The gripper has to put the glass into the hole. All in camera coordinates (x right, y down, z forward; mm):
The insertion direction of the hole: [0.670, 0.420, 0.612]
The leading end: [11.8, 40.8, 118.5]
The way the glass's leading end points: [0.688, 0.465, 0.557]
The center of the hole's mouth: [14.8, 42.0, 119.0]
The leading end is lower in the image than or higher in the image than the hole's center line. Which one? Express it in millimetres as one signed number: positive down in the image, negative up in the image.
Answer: 0.0

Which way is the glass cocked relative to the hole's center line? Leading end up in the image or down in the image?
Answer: down

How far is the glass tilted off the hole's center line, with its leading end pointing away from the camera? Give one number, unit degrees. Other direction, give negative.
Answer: -3.0

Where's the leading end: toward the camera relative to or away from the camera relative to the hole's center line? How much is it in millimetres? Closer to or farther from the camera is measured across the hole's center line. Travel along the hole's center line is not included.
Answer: 1.6 mm away
